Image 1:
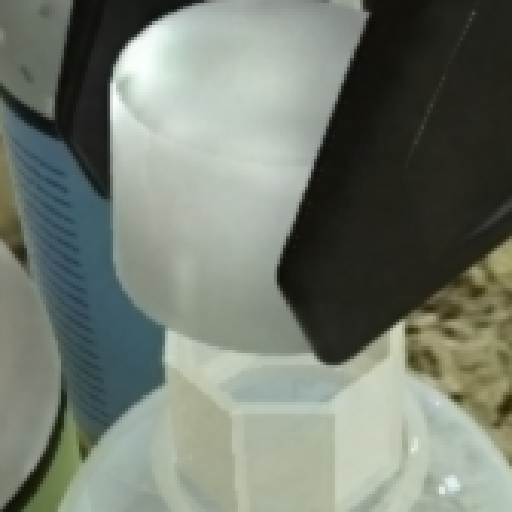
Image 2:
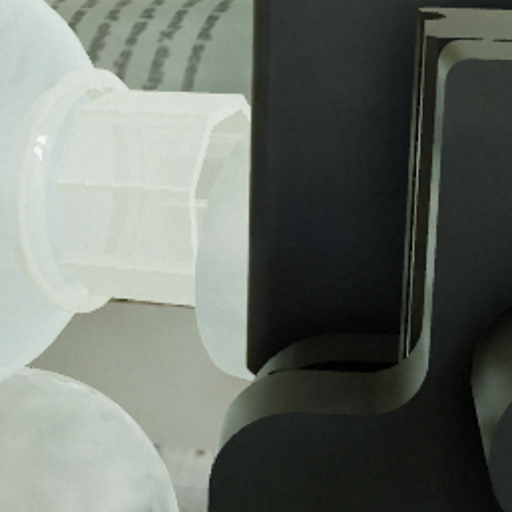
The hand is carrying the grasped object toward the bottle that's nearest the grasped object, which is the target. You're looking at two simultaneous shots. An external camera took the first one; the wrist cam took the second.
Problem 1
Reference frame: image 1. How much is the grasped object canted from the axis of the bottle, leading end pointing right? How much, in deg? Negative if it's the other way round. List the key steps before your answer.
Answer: Leading end at [272, 255]
10 mm back along its center line: [275, 161]
If it were straight, that would be at [268, 172]
The difference has a component of 7.9 px right
At about 11.51 px/mm, that's 7.9 / 11.51 = 0.7 mm
Its tail end leans asin(0.7 / 10) = 4° that way, so its leading end points left
=> -4

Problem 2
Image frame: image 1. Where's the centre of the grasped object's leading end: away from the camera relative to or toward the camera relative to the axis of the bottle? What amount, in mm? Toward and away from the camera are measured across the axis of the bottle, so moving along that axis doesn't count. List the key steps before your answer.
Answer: Image 1: leading end at [272, 255], bottle at [285, 323]
Image 2: leading end at [265, 243], bottle at [232, 200]
Let g be the gap along the axis, d the offset away from image 1's camera, and s the offset to the right in image 1
s ≈ -1.0 mm
In image 1 it looks 6.2 mm out along the axis: 0.69 g + 0.73 d = 6.2
In image 2 it looks 3.8 mm out along the axis: 0.92 g - 0.14 d - 0.36 s = 3.8
Solving: g = 4.4 mm, d = 4.3 mm
=> Away, 4.3 mm

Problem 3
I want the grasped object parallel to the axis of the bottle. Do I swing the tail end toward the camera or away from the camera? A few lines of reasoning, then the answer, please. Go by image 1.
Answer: Leading end at [272, 255]
10 mm back along its center line: [275, 161]
If it were straight, that would be at [268, 172]
The difference has a component of 10.8 px away from the camera
At about 7.61 px/mm, that's 10.8 / 7.61 = 1.4 mm
Its tail end leans asin(1.4 / 10) = 8° that way, so its leading end points toward the camera
=> Toward
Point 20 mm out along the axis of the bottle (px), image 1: [279, 154]
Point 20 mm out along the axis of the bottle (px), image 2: [409, 213]
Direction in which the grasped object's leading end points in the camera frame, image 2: [-0.87, -0.14, 0.47]
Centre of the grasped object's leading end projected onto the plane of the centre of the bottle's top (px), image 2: [227, 240]
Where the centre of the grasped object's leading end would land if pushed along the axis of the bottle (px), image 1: [273, 290]

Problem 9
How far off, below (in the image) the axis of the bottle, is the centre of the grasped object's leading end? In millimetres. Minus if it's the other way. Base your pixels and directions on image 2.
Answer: 4.4

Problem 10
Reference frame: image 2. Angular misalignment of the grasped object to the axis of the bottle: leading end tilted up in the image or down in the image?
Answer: Up

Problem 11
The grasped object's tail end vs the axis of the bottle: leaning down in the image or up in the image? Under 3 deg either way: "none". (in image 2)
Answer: Down
